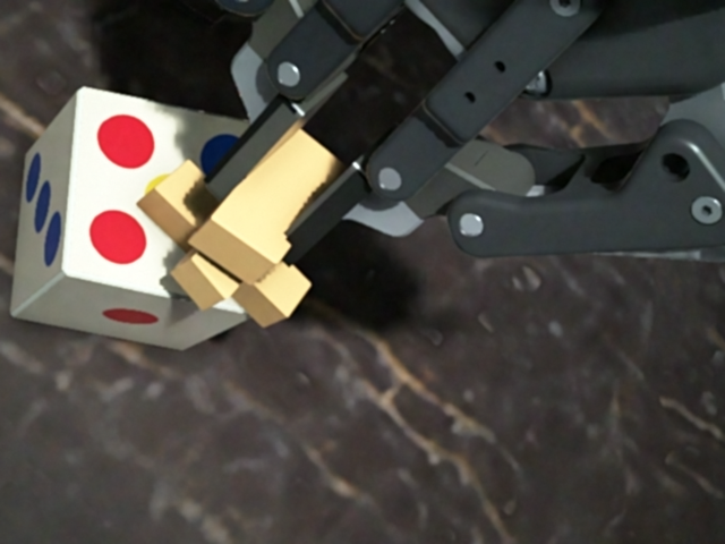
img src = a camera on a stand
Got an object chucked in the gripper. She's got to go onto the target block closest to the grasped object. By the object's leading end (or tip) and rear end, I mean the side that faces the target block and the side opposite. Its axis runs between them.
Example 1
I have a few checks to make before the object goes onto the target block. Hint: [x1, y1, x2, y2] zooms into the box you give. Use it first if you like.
[40, 0, 360, 320]
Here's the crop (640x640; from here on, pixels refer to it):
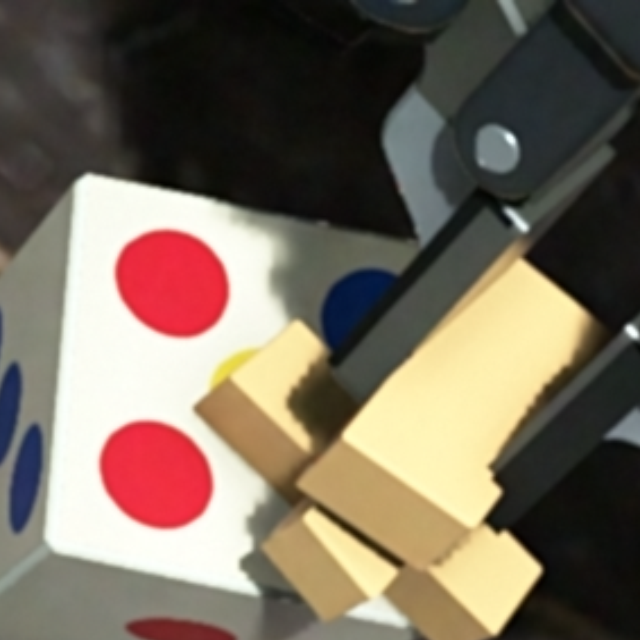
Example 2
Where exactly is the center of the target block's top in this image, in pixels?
(442, 445)
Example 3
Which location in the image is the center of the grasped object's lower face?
(433, 433)
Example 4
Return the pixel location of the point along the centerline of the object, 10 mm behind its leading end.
(468, 399)
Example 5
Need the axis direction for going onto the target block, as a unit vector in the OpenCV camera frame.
[-0.50, 0.23, 0.84]
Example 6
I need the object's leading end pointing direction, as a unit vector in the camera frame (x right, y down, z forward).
[-0.49, 0.35, 0.80]
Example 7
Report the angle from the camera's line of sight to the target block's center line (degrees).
30°
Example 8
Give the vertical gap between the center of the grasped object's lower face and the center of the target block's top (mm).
3 mm
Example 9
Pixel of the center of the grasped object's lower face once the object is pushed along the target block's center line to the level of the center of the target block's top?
(423, 439)
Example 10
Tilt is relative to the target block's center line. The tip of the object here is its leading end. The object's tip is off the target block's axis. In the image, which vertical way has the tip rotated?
Down
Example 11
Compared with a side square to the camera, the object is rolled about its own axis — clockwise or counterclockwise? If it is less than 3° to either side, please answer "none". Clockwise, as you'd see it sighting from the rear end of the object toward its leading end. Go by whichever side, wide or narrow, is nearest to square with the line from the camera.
Counterclockwise
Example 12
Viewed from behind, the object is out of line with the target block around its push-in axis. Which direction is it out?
Counterclockwise
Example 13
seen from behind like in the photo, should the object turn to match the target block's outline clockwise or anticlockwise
clockwise
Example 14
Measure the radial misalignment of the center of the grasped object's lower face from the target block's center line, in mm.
3 mm
